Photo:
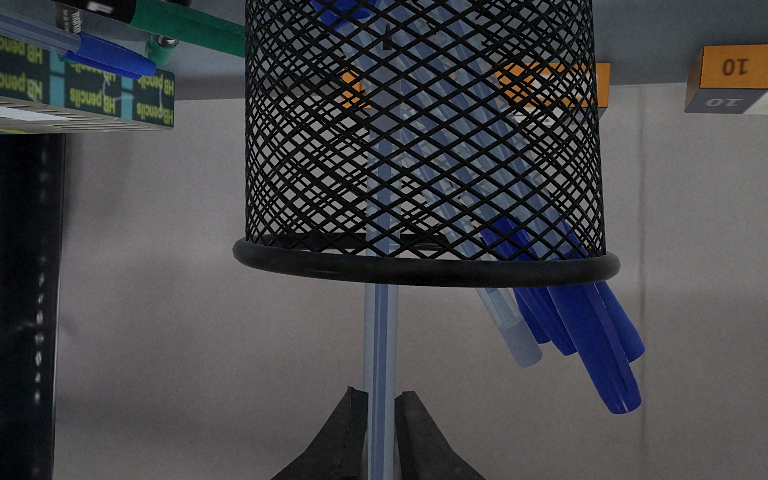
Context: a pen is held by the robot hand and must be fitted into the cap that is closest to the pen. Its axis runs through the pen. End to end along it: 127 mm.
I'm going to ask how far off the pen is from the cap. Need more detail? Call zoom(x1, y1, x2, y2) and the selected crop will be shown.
zoom(320, 0, 500, 180)
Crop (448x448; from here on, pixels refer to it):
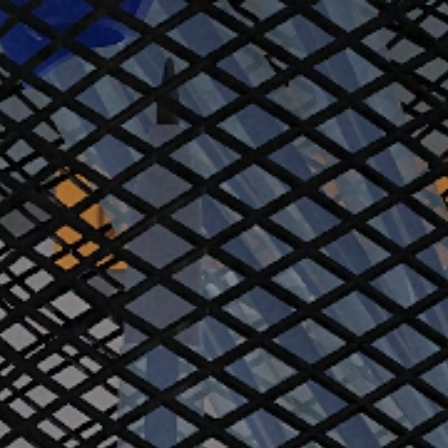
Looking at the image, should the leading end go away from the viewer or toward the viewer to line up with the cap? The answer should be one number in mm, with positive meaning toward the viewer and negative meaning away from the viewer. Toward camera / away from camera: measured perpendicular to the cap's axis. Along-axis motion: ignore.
1.7
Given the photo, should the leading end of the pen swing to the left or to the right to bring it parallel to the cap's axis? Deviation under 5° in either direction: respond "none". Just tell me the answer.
none
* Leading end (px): (169, 58)
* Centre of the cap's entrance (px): (80, 34)
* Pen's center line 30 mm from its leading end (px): (161, 405)
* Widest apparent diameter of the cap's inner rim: 88 px
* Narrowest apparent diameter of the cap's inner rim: 25 px
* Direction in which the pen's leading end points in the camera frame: [0.03, -1.00, -0.06]
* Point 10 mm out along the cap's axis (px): (76, 153)
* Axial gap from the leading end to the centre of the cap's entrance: 1.2 mm
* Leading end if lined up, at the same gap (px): (80, 49)
